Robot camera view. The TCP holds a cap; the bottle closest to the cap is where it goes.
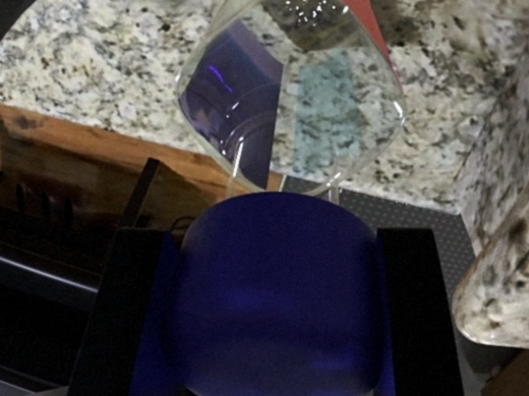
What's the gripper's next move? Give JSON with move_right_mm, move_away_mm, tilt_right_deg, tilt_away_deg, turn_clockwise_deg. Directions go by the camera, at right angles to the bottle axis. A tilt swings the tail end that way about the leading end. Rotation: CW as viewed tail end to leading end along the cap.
{"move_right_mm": -0.8, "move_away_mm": 14.3, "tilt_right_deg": 2, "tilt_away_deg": -2, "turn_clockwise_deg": 0}
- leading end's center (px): (282,266)
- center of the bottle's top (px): (281,204)
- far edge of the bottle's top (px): (279,245)
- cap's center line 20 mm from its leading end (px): (270,382)
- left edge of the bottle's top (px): (224,200)
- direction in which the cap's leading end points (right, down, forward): [0.06, -0.60, 0.80]
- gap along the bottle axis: 31.7 mm
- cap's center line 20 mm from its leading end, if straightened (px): (274,380)
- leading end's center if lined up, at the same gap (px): (273,320)
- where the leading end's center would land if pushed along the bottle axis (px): (289,151)
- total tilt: 2.7 degrees
